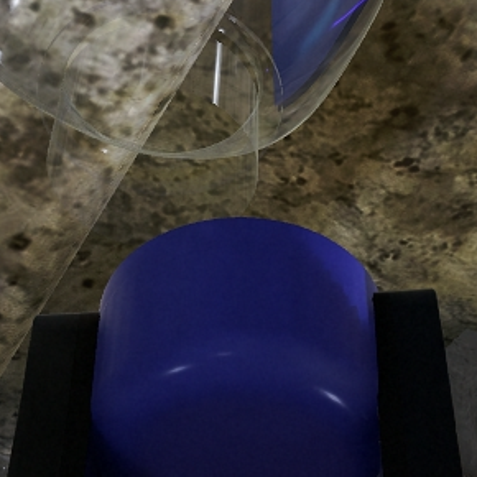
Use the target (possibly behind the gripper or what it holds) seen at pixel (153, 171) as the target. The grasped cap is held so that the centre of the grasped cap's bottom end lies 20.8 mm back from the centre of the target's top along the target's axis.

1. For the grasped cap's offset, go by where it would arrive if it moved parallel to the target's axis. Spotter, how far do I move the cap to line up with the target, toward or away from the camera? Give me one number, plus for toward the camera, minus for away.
+3.4 mm

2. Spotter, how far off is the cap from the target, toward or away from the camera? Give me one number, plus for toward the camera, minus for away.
-3.4 mm

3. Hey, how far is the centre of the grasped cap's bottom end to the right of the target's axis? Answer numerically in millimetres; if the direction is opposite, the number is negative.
11.3

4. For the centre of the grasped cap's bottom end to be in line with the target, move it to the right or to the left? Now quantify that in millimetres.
Left, 11.3 mm

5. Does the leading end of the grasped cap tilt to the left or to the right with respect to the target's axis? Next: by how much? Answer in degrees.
Left, 0.1°
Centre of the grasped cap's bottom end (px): (241, 321)
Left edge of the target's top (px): (45, 164)
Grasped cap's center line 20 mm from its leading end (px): (239, 468)
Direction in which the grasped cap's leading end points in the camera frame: [-0.03, -0.63, 0.77]
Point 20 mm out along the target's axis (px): (140, 288)
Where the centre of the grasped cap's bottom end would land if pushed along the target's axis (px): (244, 198)
